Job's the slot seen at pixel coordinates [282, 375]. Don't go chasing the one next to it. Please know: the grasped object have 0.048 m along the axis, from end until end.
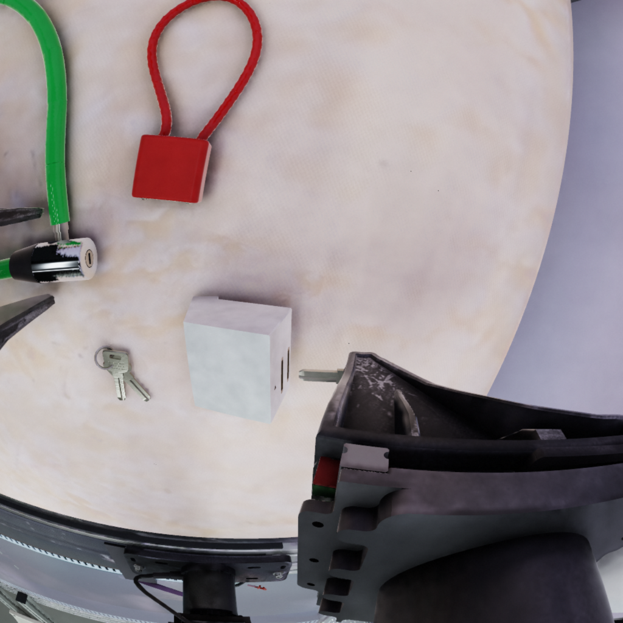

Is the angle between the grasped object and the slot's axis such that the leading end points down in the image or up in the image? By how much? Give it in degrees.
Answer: 6° down

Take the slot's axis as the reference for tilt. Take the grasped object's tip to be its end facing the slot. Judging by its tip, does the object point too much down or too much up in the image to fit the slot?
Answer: down

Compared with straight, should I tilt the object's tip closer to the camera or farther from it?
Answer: Farther from the camera.

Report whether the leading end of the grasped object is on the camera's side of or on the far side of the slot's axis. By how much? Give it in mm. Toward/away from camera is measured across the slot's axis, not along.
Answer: 8.0 mm to the camera's side

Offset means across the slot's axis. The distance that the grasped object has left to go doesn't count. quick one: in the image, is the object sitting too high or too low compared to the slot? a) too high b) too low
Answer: a

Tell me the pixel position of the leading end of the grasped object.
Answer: (298, 374)

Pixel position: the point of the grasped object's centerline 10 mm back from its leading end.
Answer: (319, 375)

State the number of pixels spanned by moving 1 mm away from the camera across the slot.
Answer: 0.5

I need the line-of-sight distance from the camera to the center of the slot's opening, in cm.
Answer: 16.3 cm

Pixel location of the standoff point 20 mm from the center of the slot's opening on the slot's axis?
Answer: (320, 381)

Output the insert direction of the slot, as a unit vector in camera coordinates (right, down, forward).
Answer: [-0.98, -0.12, 0.18]

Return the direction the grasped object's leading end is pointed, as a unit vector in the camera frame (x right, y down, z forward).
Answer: [-1.00, -0.05, 0.01]

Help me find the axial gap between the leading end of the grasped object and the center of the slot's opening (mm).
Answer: 10.1

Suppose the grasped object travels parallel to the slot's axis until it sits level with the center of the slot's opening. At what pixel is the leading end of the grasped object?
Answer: (278, 371)

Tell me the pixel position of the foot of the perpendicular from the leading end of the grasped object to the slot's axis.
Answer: (301, 378)

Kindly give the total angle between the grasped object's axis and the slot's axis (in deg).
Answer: 11
